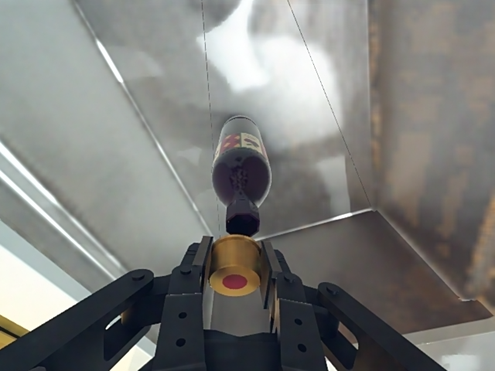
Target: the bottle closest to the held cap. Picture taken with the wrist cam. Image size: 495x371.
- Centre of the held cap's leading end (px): (235, 253)
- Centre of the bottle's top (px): (242, 226)
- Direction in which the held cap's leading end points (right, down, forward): [-0.02, -0.53, 0.85]
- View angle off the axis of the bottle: 42 degrees
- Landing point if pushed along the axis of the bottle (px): (236, 229)

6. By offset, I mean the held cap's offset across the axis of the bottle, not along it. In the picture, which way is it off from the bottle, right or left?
left

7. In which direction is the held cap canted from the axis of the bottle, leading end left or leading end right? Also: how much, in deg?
Right, 1 degree

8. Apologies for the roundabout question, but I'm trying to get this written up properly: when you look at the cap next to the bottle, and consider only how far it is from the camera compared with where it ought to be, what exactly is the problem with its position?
It's too far from the camera
